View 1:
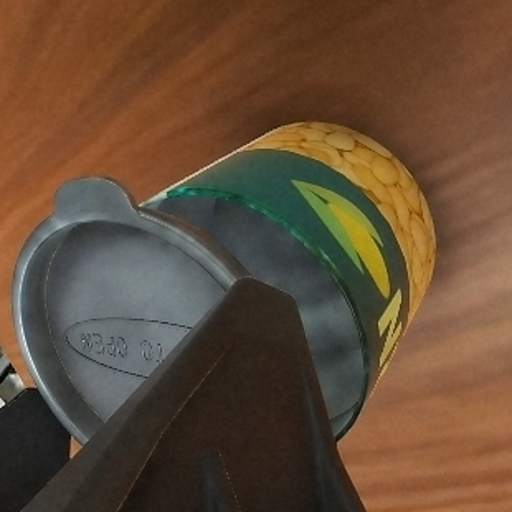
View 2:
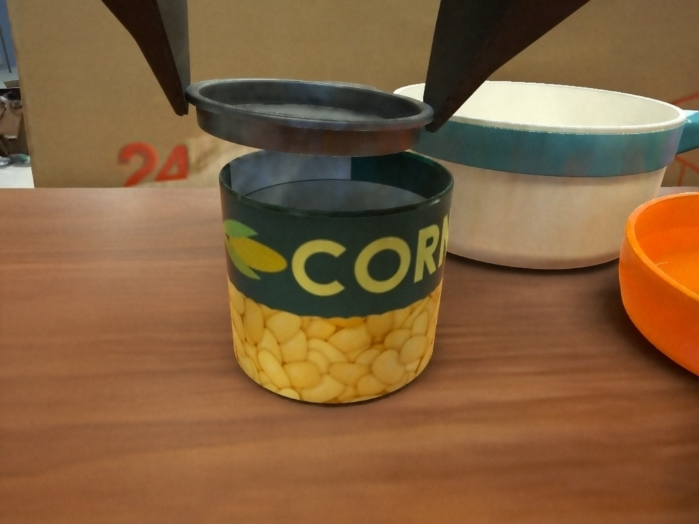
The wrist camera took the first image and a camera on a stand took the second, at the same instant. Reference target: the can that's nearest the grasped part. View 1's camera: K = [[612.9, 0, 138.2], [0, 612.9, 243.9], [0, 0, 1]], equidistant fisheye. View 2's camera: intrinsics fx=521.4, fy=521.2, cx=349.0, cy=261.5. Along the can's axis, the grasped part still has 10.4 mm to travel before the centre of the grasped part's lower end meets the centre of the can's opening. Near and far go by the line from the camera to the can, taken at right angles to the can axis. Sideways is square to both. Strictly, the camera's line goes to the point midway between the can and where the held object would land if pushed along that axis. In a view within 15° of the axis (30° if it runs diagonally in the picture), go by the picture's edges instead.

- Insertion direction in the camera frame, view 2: [-0.02, 0.90, 0.44]
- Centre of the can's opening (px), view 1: (221, 338)
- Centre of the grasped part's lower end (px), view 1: (156, 348)
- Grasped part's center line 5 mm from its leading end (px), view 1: (142, 360)
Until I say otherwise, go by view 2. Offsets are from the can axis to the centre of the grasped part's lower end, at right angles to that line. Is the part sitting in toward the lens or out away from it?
out
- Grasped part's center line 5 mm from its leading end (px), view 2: (312, 109)
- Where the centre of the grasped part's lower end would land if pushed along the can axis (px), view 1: (186, 324)
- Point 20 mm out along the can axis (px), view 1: (164, 391)
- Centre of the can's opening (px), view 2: (337, 171)
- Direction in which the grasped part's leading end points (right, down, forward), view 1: [0.58, -0.35, 0.74]
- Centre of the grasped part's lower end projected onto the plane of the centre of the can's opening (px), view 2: (311, 165)
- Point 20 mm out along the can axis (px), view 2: (338, 95)
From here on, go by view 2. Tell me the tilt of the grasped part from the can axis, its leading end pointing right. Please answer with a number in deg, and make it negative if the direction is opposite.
-4
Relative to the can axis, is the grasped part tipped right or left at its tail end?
Right
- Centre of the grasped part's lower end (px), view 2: (311, 128)
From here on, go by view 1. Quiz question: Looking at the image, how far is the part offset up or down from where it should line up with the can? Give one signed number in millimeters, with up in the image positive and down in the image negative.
+7.2 mm
